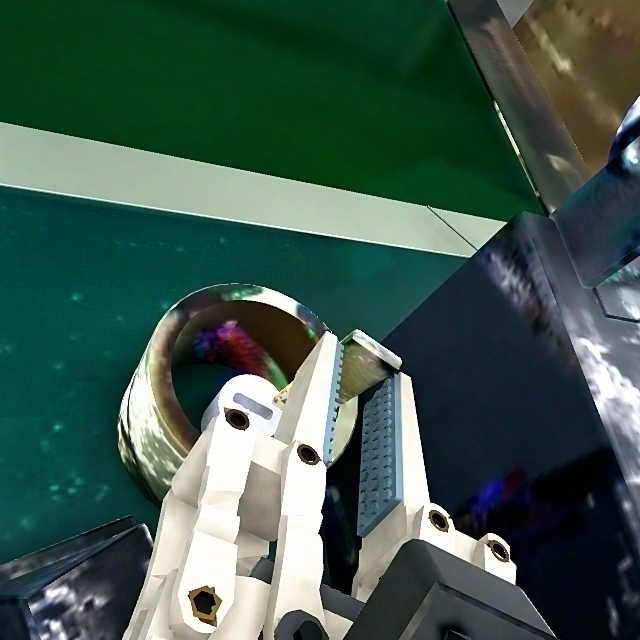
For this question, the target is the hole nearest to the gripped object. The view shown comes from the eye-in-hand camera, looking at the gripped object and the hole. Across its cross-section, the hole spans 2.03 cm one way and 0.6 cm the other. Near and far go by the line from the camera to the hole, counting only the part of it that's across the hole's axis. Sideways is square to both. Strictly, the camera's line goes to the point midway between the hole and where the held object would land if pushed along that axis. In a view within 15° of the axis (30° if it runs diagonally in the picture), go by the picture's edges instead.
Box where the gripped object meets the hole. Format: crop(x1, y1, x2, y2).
crop(160, 260, 390, 490)
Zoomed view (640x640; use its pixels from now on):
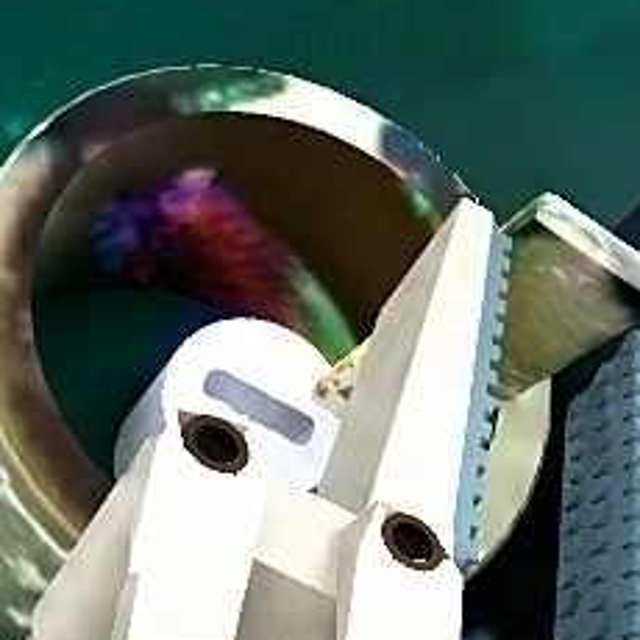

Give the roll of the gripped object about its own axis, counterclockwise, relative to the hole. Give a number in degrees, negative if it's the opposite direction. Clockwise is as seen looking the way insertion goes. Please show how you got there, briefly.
Across its leading end, its midline runs from (312, 387) to (414, 454)
Matched to the hole, that would run from (309, 392) to (416, 450)
So it's rolled about 5° clockwise
Final answer: -5

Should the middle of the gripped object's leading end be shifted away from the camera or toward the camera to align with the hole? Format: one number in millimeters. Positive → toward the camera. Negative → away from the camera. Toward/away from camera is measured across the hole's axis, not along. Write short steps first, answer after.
Leading end at (363, 421), hole at (258, 406)
Gap along the axis ≈ 20.0 mm
Pushed straight in, it lands at (314, 469)
Its miss has a component of 6.1 px toward the camera
Scale that way ≈ 5.25 px/mm
Offset = 6.1 / 5.25 = 1.2 mm
Final answer: -1.2

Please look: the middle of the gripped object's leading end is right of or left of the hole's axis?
right

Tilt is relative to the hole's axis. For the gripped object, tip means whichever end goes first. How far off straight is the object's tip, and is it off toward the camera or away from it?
9°, away from the camera

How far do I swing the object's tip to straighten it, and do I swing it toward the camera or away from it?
9°, toward the camera

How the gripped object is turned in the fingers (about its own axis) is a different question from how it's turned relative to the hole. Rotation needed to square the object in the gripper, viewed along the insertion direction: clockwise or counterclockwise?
Counterclockwise

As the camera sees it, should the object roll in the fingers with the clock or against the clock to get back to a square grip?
against the clock
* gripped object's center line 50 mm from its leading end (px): (496, 326)
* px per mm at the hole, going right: 6.0
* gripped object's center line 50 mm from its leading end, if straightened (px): (512, 274)
